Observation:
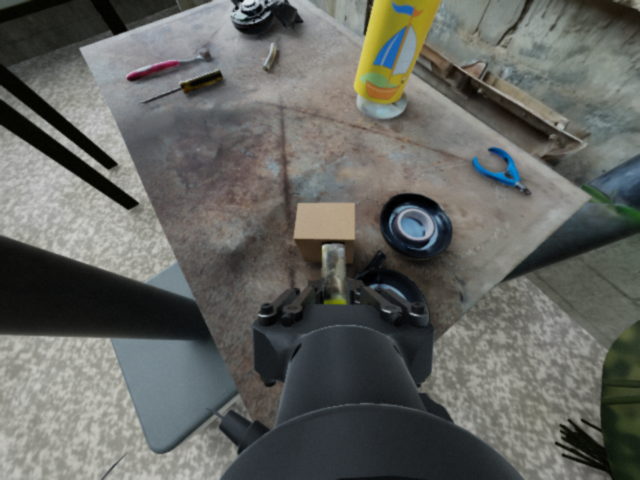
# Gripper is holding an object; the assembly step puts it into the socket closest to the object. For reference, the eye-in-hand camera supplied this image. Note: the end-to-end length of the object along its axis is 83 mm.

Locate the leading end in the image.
(333, 245)
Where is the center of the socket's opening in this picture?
(333, 244)
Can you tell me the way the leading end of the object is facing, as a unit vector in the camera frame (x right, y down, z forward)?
[0.00, -0.85, 0.52]
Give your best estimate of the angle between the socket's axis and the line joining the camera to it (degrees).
66°
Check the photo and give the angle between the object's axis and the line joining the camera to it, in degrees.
60°
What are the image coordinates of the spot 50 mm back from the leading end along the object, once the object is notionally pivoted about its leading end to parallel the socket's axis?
(330, 291)
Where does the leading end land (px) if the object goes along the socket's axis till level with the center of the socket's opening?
(333, 242)
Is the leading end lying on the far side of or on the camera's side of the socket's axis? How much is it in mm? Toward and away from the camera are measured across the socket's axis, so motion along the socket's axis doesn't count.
Hard to tell from this view: somewhere between 7.0 mm to the camera's side and 5.0 mm to the far side. I'd look again from closer, or from another side.
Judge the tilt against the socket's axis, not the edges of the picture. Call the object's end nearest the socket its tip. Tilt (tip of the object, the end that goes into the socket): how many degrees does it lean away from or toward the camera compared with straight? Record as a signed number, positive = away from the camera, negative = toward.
7°
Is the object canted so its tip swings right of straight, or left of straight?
Left
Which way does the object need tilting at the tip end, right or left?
Right
